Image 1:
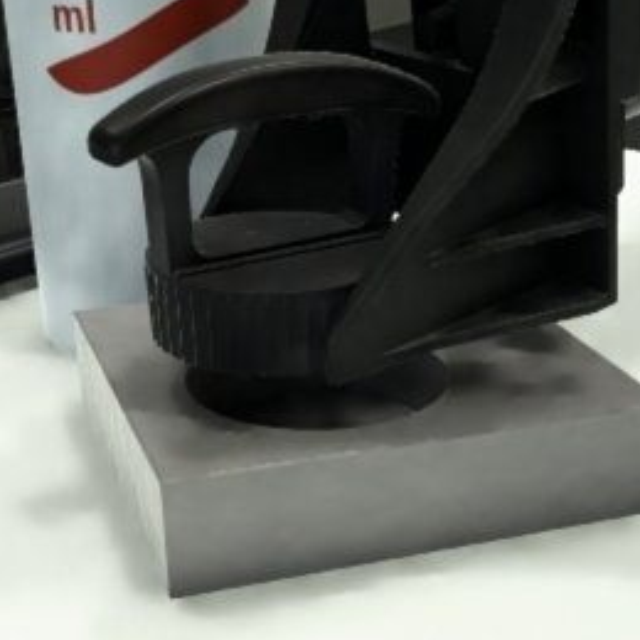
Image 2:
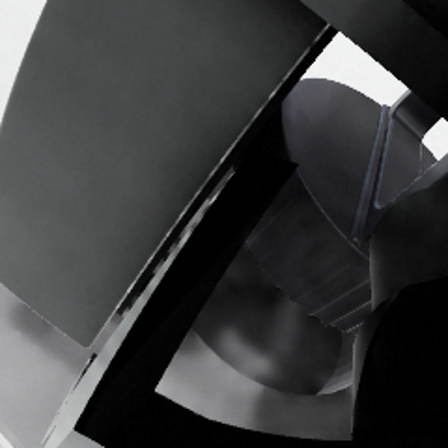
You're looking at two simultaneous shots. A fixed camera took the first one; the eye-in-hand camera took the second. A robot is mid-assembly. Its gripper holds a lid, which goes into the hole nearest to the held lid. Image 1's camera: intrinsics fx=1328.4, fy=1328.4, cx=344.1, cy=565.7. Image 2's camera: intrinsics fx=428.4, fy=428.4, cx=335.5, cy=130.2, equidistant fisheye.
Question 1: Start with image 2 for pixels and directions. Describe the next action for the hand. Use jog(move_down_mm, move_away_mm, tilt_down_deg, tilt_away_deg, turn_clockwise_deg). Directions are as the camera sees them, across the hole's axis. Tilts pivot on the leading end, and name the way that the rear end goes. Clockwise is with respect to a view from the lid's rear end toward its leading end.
jog(0.3, -10.7, 1, 0, 0)
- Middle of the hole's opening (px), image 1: [317, 375]
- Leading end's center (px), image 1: [278, 327]
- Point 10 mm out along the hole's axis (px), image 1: [317, 340]
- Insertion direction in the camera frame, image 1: [0.01, 0.86, 0.51]
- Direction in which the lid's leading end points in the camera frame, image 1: [0.00, 0.86, 0.52]
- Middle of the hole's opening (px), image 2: [288, 265]
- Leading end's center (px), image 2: [338, 223]
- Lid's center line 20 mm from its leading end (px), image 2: [388, 180]
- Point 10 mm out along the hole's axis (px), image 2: [309, 248]
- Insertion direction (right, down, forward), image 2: [-0.63, 0.64, 0.44]
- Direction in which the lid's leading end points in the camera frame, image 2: [-0.62, 0.64, 0.44]
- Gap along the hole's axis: 14.8 mm
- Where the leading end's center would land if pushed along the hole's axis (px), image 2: [306, 249]
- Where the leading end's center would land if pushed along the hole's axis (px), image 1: [279, 378]
